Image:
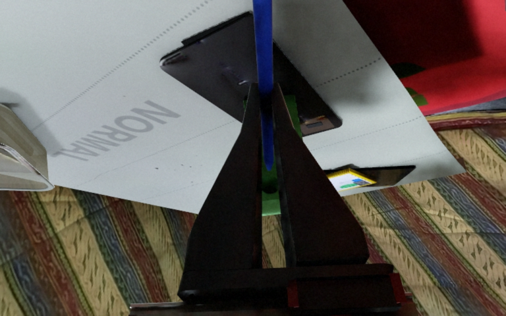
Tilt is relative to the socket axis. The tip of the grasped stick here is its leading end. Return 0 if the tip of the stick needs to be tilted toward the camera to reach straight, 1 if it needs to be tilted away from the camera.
1
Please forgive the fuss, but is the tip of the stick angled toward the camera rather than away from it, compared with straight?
Yes
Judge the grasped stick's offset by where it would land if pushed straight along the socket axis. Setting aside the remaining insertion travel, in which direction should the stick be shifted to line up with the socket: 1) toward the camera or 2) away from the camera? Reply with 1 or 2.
1
